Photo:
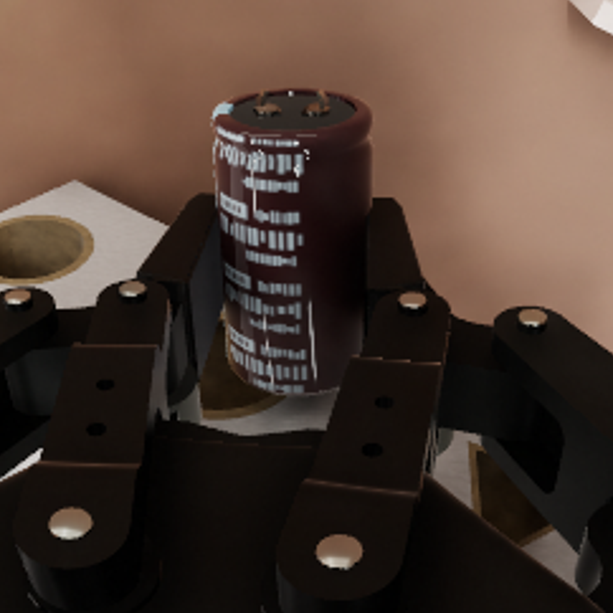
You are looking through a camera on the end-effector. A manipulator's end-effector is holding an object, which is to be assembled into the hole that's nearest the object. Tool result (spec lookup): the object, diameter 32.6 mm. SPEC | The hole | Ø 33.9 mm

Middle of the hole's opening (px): [220, 361]
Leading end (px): [298, 355]
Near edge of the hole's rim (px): [219, 410]
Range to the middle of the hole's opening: 19.4 cm
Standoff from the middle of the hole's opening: 6.5 mm
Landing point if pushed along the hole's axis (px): [299, 375]
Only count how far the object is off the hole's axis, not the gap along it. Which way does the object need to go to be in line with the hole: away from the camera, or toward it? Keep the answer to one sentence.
It needs to go away from the camera.
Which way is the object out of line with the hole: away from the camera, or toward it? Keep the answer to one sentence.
It is out of line toward the camera.
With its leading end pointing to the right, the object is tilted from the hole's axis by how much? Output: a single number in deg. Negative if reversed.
0
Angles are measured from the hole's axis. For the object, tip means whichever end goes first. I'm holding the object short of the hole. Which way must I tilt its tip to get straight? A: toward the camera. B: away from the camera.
B
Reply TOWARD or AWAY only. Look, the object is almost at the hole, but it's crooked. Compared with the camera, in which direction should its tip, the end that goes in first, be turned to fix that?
AWAY
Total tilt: 5°
